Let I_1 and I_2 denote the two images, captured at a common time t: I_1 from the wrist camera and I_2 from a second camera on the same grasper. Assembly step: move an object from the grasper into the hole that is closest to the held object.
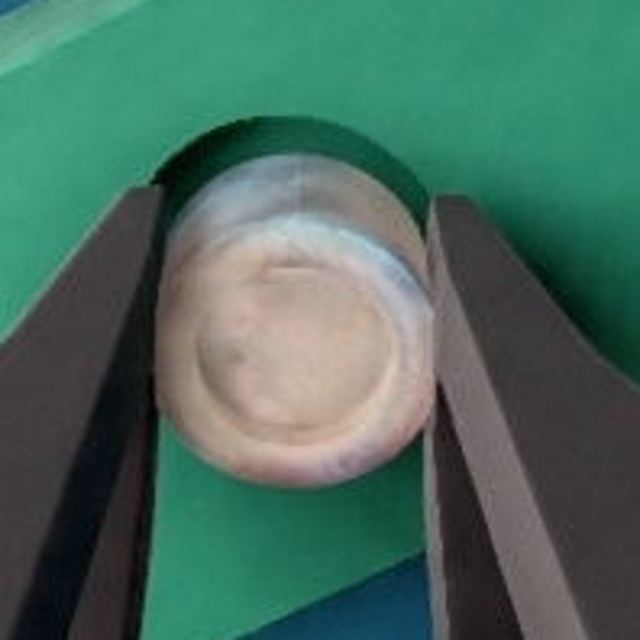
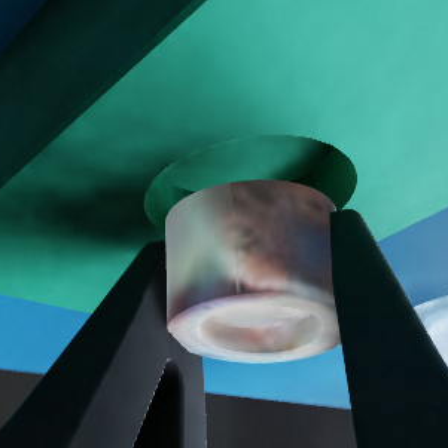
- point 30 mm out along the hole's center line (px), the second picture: (288, 432)
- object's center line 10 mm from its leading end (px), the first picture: (295, 337)
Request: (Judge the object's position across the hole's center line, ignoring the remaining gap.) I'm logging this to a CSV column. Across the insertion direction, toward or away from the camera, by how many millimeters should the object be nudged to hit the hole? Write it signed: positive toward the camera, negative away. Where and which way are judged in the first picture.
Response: -0.8
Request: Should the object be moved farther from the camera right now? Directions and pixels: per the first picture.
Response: Yes
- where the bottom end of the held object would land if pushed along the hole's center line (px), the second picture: (247, 202)
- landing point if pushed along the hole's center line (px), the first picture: (297, 264)
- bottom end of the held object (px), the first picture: (295, 281)
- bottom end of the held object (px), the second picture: (250, 223)
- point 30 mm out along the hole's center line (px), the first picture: (256, 459)
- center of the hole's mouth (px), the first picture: (290, 273)
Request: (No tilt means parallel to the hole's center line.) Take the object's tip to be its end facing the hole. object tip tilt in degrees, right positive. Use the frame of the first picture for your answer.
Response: -5
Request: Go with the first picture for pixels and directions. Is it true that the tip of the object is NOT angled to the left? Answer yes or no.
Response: no
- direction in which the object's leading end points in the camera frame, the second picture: [-0.03, -0.89, 0.46]
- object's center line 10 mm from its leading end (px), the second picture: (255, 295)
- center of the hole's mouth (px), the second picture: (250, 199)
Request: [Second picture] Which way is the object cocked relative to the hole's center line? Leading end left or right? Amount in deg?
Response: right, 5 degrees
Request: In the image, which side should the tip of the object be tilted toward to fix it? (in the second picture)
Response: Left
